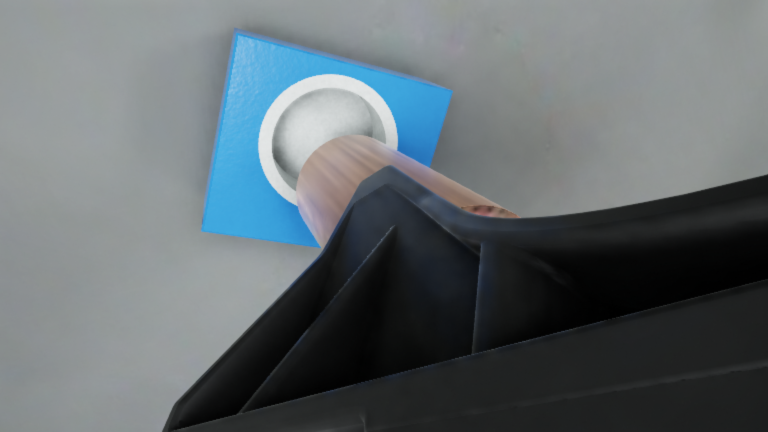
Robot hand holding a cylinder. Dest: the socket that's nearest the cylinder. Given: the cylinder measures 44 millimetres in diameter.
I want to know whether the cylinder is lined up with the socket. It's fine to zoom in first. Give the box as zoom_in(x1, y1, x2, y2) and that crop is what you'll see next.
zoom_in(200, 40, 500, 340)
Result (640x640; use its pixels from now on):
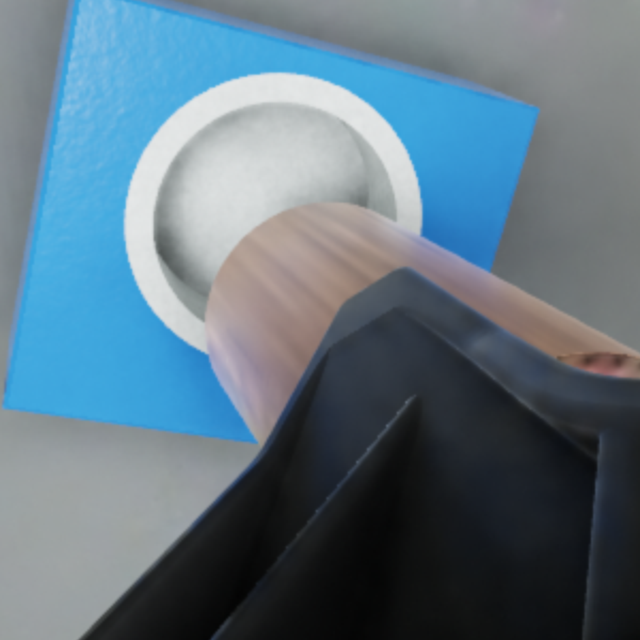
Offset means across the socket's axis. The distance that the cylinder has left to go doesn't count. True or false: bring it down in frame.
False
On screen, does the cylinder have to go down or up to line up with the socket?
Up
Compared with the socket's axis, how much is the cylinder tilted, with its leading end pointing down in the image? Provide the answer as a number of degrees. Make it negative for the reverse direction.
3
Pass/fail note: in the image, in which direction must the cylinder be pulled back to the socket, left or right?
Left
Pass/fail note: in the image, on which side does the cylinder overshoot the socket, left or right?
Right
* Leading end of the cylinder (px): (323, 321)
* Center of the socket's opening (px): (278, 227)
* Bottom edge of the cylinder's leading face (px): (328, 432)
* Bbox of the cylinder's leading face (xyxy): [204, 201, 434, 433]
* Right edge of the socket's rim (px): (396, 218)
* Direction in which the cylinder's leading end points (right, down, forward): [-0.33, -0.30, 0.89]
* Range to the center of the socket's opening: 20.9 cm
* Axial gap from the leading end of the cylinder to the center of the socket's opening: 8.0 mm
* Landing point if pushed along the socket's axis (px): (314, 307)
